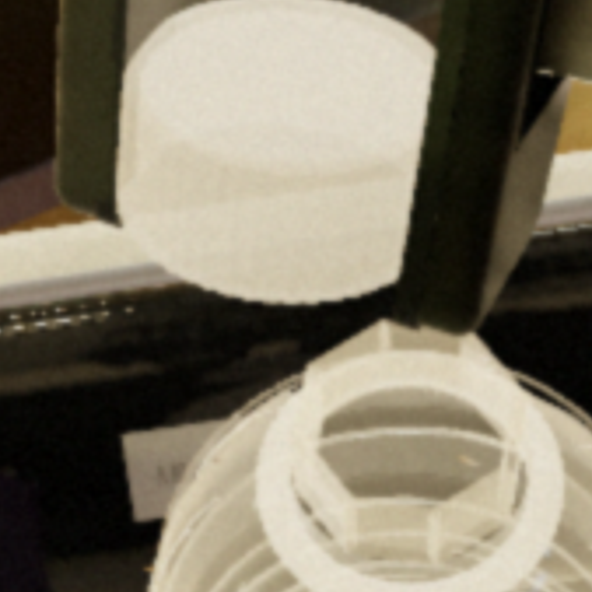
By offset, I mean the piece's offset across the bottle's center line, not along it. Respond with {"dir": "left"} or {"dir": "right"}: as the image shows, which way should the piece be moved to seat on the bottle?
{"dir": "right"}
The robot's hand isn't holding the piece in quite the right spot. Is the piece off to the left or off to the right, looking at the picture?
It's off to the left.
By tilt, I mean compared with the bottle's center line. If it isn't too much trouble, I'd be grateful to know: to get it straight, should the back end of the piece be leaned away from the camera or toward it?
Toward
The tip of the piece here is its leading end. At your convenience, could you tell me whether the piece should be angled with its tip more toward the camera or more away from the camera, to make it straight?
Away
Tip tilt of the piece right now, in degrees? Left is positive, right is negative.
+8°
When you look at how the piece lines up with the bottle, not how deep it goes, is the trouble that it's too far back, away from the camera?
Yes
